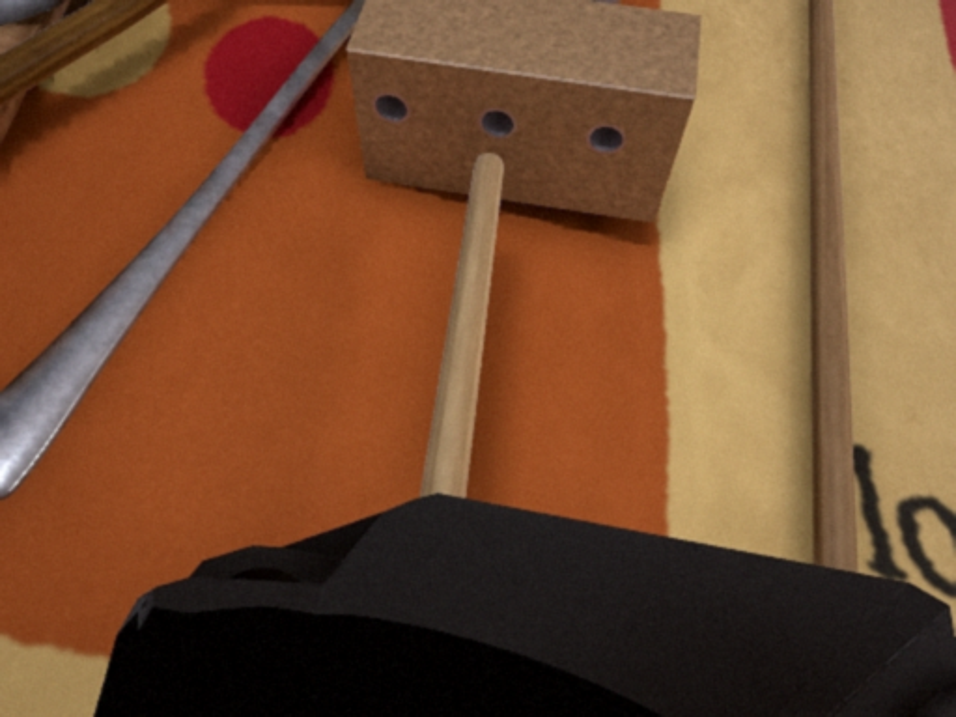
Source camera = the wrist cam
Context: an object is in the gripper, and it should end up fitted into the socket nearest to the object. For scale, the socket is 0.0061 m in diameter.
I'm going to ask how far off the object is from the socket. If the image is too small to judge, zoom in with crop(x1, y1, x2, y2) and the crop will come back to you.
crop(360, 20, 640, 300)
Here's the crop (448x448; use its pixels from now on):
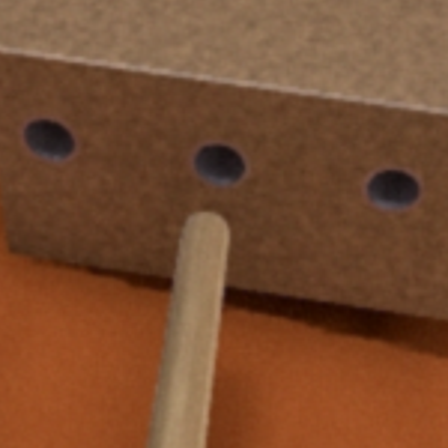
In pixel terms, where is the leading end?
[206, 225]
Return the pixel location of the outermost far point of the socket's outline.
[215, 183]
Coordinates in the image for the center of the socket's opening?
[219, 164]
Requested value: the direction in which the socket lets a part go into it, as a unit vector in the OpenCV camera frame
[0.18, -0.85, 0.50]
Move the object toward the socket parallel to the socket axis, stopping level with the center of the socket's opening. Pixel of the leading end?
[228, 135]
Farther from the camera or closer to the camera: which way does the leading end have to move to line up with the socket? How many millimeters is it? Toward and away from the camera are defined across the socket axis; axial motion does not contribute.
4.7 mm farther
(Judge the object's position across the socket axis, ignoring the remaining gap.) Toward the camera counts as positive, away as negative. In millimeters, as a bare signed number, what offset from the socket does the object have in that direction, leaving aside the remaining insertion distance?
4.7
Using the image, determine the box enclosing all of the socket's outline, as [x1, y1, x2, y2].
[194, 144, 245, 184]
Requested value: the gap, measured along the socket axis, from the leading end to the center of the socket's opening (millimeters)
14.3
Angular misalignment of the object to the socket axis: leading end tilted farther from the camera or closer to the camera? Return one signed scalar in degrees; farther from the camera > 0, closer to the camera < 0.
2
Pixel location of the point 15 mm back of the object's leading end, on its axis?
[192, 329]
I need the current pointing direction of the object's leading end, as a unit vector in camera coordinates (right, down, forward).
[0.11, -0.85, 0.52]
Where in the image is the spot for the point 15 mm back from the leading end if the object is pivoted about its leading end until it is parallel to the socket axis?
[181, 330]
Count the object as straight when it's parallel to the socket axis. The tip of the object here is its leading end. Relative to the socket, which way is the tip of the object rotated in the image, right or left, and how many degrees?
Left, 4 degrees
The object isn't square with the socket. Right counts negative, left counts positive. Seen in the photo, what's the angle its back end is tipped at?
-4°
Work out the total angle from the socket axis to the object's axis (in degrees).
4
